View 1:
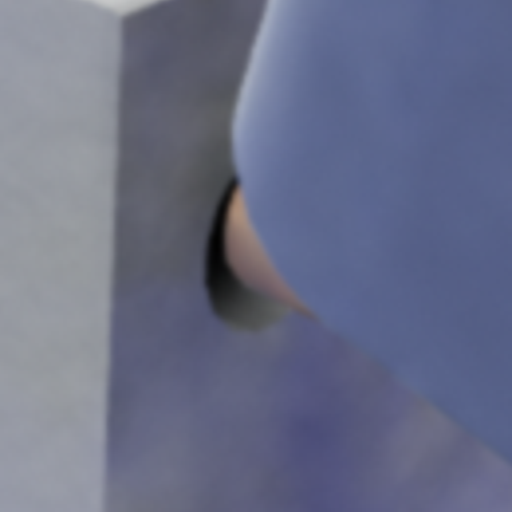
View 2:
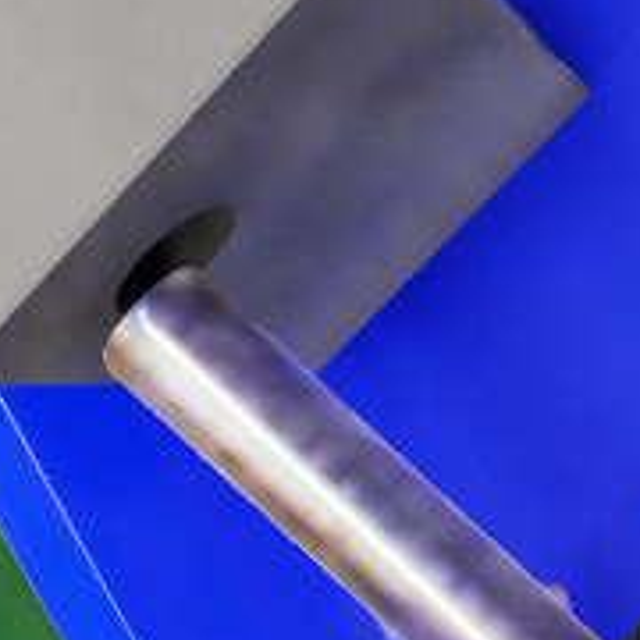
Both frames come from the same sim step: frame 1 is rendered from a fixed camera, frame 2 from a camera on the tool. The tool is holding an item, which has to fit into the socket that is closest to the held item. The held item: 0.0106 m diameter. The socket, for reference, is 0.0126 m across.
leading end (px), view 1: x=276, y=195
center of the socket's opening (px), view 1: x=275, y=229
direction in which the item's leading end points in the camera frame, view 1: [-0.80, -0.40, 0.44]
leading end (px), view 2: x=147, y=314
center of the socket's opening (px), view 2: x=176, y=260
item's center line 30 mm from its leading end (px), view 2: x=425, y=570
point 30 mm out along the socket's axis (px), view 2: x=421, y=532
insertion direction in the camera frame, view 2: [-0.67, -0.74, 0.07]
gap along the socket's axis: 2.7 mm
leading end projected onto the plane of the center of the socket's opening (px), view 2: x=124, y=289
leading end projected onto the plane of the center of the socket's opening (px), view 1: x=240, y=181
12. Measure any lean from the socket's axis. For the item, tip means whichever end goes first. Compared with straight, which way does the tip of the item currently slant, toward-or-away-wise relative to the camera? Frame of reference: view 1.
Toward the camera
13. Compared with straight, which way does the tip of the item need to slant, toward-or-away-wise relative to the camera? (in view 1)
Away from the camera
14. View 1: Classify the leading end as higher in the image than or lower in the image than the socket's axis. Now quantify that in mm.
higher, 1.8 mm
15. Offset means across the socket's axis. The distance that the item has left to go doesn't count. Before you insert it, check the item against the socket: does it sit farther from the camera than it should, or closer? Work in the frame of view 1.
Closer
